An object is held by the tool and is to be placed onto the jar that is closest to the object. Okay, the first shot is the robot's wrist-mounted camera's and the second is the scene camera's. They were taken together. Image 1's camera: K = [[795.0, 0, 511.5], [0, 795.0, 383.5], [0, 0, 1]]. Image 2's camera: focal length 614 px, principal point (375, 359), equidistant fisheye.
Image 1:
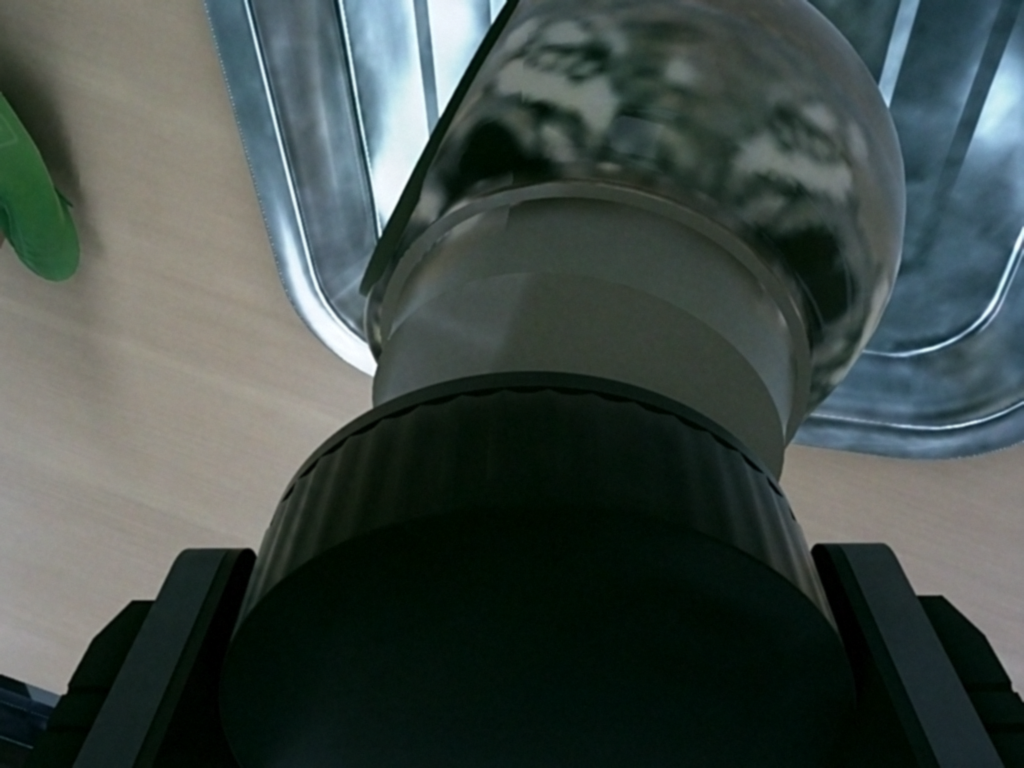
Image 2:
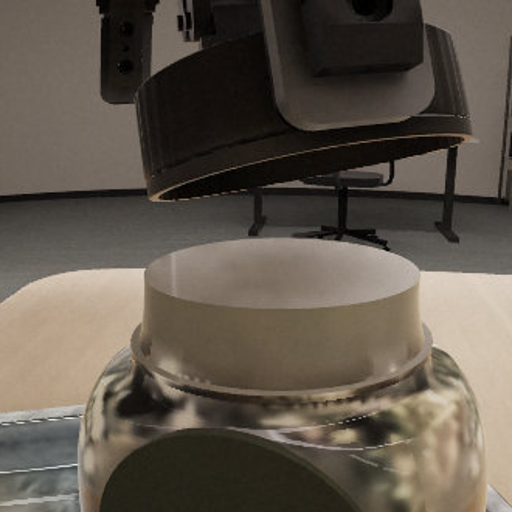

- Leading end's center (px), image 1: (532, 592)
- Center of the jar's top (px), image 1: (566, 445)
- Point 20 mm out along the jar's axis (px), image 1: (534, 569)
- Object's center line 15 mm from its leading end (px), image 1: (532, 701)
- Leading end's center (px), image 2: (311, 167)
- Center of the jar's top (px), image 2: (282, 265)
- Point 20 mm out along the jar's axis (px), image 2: (283, 165)
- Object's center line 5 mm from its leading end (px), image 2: (306, 142)
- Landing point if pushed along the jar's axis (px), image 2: (308, 264)
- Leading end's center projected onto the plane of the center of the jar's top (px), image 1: (563, 471)
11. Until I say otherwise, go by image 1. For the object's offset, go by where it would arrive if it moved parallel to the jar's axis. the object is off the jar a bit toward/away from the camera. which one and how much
away, 5.4 mm
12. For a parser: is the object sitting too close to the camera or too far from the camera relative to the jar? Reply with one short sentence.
It is too far from the camera.
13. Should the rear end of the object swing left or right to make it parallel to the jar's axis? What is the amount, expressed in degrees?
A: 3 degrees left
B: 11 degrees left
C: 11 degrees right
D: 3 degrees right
B
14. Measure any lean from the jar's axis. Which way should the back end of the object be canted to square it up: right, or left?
It should be canted left.
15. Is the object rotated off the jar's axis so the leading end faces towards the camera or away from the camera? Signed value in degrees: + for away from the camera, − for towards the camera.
11
